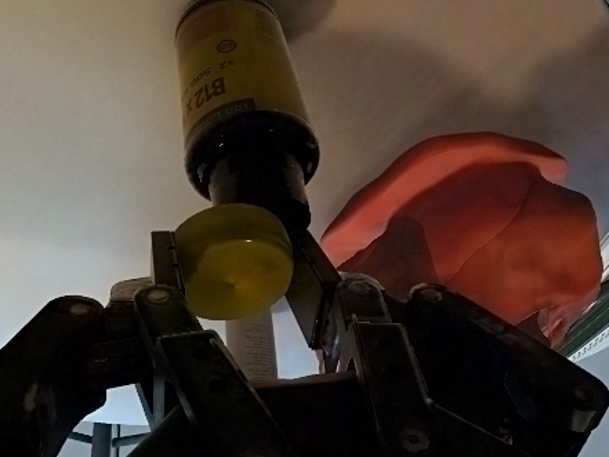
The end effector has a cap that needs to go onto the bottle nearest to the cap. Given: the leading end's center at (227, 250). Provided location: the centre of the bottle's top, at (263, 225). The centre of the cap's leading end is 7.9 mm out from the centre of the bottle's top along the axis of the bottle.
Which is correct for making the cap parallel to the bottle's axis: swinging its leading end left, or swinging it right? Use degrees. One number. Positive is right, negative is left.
5.9
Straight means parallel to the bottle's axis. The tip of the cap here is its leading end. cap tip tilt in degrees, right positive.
-5.9
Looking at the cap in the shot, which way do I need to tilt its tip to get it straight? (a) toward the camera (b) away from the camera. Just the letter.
a
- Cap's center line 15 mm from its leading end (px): (234, 285)
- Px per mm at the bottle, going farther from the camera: 1.6
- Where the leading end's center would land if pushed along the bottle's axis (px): (225, 229)
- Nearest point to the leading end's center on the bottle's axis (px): (266, 246)
